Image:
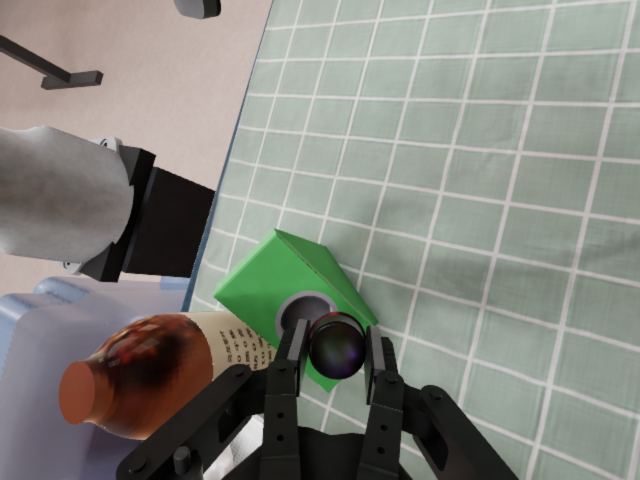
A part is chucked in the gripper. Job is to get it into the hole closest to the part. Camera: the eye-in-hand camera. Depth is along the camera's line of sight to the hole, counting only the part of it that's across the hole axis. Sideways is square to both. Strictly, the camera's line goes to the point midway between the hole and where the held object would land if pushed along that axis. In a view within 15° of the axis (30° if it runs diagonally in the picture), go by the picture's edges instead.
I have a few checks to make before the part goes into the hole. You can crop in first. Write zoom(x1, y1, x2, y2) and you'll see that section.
zoom(260, 220, 440, 400)
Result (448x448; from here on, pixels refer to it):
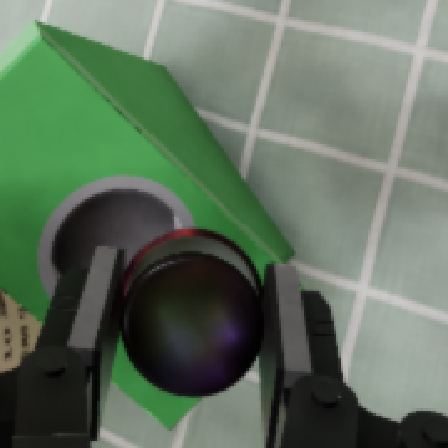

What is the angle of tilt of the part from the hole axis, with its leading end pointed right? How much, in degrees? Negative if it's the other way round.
+8

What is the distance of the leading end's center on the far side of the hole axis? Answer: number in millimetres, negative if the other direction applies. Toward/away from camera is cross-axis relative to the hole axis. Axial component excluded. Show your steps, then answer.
Leading end at (191, 299), hole at (119, 253)
Gap along the axis ≈ 26.6 mm
Pushed straight in, it lands at (166, 251)
Its miss has a component of 19.6 px away from the camera
Scale that way ≈ 3.48 px/mm
Offset = 19.6 / 3.48 = 5.6 mm
Answer: +5.6

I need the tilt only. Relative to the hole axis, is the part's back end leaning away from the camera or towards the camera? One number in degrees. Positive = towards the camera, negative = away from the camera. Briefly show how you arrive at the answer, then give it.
Leading end at (191, 299)
20 mm back along its center line: (192, 325)
If it were straight, that would be at (215, 344)
The difference has a component of 24.1 px towards the camera
At about 4.22 px/mm, that's 24.1 / 4.22 = 5.7 mm
Its back end leans asin(5.7 / 20) = 17° that way, so its leading end points away from the camera
Answer: +17

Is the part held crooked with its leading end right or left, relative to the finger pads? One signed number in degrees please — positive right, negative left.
-1

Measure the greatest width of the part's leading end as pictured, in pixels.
146 px

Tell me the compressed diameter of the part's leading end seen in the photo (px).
142 px

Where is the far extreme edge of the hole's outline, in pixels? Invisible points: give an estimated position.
(145, 308)

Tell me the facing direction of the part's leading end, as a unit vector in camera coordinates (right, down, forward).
[0.05, 0.02, 1.00]

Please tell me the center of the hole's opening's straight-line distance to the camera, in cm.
22.2 cm

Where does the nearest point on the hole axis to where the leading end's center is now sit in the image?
(138, 301)

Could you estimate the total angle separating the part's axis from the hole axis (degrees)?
19°
